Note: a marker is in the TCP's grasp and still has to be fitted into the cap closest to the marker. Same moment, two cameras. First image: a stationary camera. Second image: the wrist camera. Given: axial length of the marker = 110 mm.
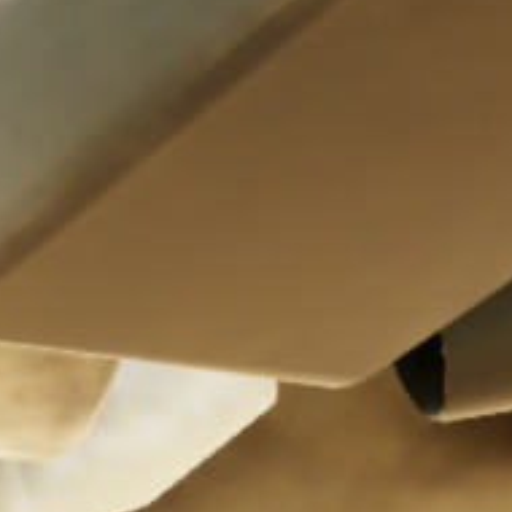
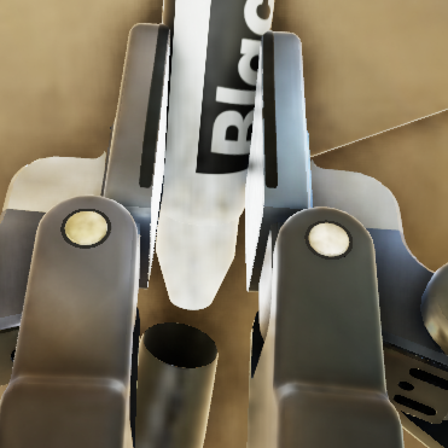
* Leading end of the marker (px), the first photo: [248, 347]
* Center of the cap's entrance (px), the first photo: [407, 308]
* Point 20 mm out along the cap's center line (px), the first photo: [113, 385]
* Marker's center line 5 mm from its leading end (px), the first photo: [178, 372]
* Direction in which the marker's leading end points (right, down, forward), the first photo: [0.92, -0.30, 0.25]
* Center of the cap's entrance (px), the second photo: [180, 345]
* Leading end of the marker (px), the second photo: [190, 298]
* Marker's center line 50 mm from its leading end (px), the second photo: [215, 31]
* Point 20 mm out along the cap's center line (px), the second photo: [202, 255]
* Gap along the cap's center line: 1.09 cm
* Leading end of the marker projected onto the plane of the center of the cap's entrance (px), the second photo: [179, 346]
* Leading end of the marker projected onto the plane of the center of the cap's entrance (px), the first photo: [408, 305]
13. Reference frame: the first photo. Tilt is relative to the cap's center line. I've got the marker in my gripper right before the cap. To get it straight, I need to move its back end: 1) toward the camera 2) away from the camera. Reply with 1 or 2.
2
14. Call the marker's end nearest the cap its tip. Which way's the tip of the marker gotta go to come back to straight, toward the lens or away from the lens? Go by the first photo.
Toward
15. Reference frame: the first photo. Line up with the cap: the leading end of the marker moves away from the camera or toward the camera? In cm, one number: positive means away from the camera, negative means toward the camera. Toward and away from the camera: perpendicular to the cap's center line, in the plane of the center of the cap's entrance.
+0.04
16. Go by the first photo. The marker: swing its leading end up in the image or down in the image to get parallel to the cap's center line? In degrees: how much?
Down, 5°
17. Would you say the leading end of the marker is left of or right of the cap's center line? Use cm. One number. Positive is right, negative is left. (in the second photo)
-0.01
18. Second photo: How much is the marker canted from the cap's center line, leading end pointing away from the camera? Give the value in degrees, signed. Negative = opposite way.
+1
